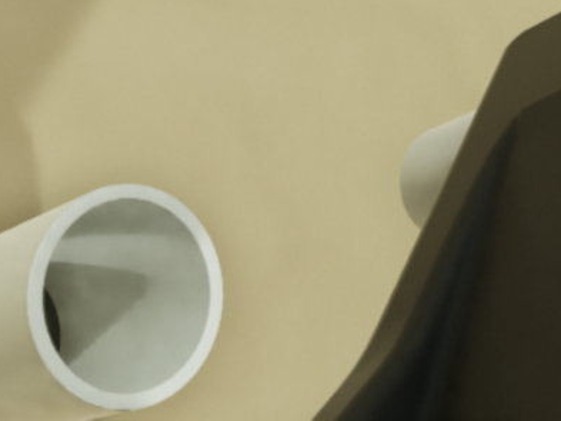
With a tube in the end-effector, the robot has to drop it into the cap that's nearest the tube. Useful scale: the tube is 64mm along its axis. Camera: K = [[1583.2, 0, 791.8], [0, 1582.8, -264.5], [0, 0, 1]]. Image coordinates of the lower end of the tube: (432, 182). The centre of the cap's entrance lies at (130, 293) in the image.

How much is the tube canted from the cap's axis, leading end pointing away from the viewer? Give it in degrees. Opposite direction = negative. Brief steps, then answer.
Leading end at (432, 182)
10 mm back along its center line: (545, 168)
If it were straight, that would be at (542, 146)
The difference has a component of 2.2 px toward the viewer
At about 10.5 px/mm, that's 2.2 / 10.5 = 0.2 mm
Its back end leans asin(0.2 / 10) = 1° that way, so its leading end points away from the viewer
So: 1
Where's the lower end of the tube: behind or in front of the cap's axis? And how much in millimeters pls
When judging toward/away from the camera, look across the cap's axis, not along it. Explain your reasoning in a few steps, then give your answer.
Leading end at (432, 182), cap at (130, 293)
Gap along the axis ≈ 22.2 mm
Pushed straight in, it lands at (218, 252)
Its miss has a component of 94.5 px away from the viewer
Scale that way ≈ 12.38 px/mm
Offset = 94.5 / 12.38 = 7.6 mm
So: behind, 7.6 mm
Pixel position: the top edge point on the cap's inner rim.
(110, 201)
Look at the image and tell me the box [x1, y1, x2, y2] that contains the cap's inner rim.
[43, 198, 210, 393]
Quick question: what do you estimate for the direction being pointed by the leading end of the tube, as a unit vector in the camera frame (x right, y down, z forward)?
[-0.83, 0.23, 0.50]
